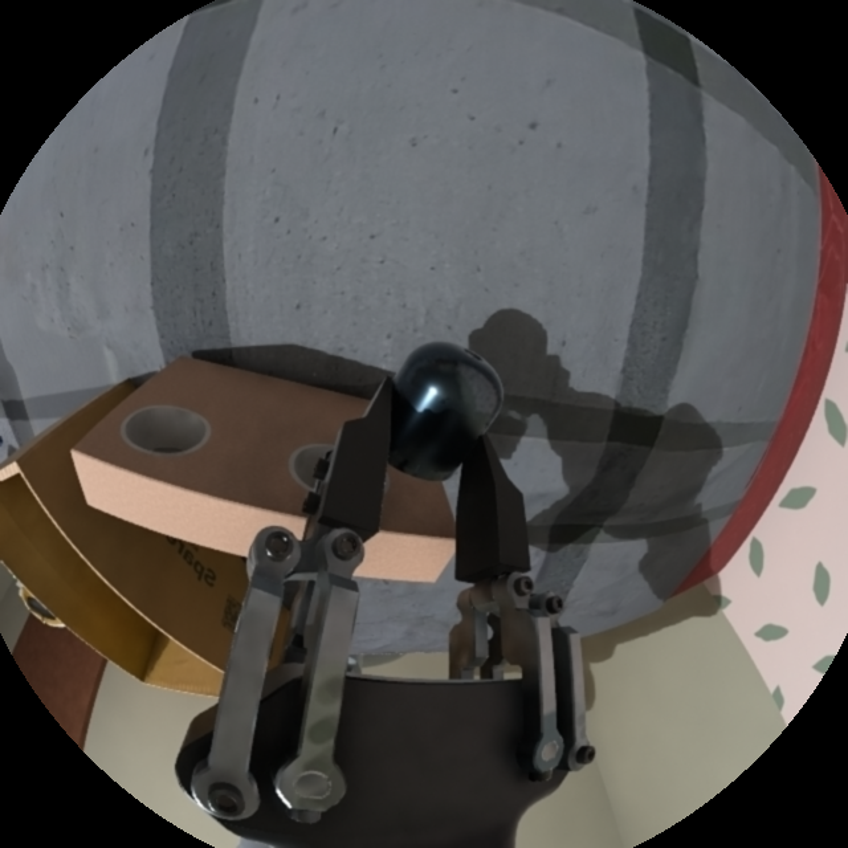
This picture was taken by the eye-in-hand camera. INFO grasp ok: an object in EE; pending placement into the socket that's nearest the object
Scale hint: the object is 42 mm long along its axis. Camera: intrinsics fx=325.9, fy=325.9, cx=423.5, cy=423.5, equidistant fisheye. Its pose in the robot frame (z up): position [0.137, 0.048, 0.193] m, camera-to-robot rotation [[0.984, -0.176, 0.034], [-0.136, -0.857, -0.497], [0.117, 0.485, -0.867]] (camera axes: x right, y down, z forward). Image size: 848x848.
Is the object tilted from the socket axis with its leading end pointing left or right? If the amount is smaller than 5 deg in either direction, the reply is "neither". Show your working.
Leading end at [411, 449]
30 mm back along its center line: [454, 383]
If it were straight, that would be at [440, 376]
The difference has a component of 15.5 px right
At about 2.98 px/mm, that's 15.5 / 2.98 = 5.2 mm
Its rear end leans asin(5.2 / 30) = 10° that way, so its leading end points left
So: left

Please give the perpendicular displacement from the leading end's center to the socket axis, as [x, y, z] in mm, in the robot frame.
[-20.1, 10.7, -6.0]

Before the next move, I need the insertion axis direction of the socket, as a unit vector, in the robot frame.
[-0.47, -0.88, 0.00]

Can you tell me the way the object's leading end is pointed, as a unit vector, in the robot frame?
[-0.61, -0.79, -0.06]

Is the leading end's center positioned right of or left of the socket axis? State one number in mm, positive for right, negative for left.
23.5

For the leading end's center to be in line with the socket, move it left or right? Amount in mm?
left, 23.5 mm

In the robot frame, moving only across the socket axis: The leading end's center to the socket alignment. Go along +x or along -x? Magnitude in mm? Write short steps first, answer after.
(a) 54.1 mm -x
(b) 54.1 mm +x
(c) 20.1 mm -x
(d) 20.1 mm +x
Move right ≈ -23.5 mm, along [0.87, -0.46, 0.17]
Move farther from the camera ≈ 2.0 mm, along [0.15, -0.08, -0.99]
x: -23.5 × 0.87 + 2.0 × 0.15 = -20.1 mm
So: c

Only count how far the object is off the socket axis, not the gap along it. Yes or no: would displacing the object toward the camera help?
No

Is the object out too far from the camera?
No

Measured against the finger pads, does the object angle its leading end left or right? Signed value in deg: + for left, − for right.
-1
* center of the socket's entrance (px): [339, 470]
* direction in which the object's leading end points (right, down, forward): [-0.50, 0.76, 0.43]
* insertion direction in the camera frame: [-0.34, 0.84, 0.42]
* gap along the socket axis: 21.7 mm
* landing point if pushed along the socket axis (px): [393, 491]
